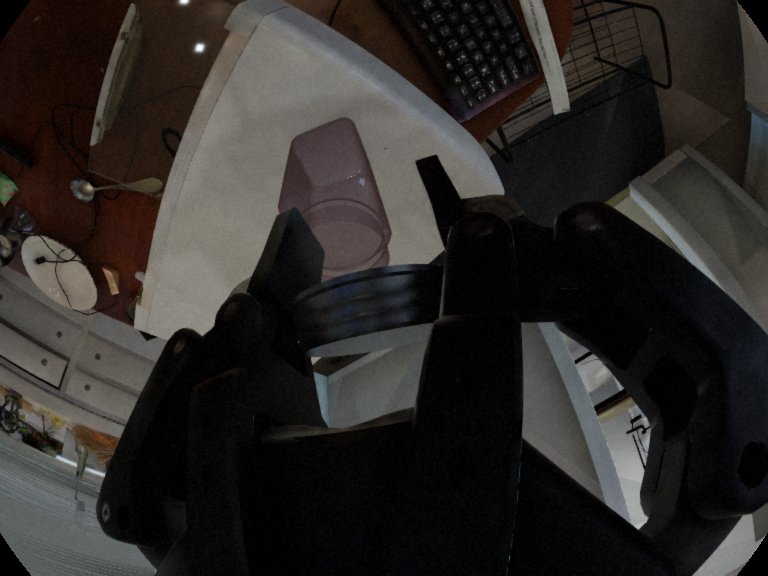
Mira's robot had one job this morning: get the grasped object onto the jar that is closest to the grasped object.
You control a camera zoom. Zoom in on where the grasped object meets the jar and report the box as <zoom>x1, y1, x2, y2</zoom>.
<zoom>180, 60, 540, 420</zoom>
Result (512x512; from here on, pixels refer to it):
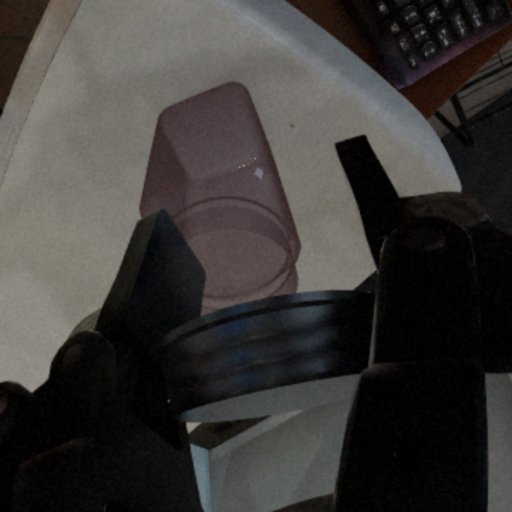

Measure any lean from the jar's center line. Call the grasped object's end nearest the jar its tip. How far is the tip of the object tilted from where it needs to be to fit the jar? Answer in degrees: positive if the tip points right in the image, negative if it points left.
-5°

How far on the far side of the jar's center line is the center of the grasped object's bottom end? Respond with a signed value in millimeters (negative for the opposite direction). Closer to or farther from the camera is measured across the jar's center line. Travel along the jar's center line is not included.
-18.9

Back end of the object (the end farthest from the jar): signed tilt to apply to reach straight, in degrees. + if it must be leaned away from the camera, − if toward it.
-25°

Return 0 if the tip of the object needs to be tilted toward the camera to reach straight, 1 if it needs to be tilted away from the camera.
1
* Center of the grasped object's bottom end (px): [276, 337]
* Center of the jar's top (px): [229, 287]
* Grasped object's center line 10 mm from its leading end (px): [287, 391]
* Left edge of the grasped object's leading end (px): [156, 357]
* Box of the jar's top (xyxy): [158, 229, 297, 334]
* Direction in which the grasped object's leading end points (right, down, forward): [-0.19, -0.94, 0.27]
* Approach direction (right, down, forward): [-0.13, -0.74, 0.66]
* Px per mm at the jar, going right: 3.8
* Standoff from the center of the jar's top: 34.5 mm
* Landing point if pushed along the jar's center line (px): [261, 225]
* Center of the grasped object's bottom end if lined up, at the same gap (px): [235, 398]
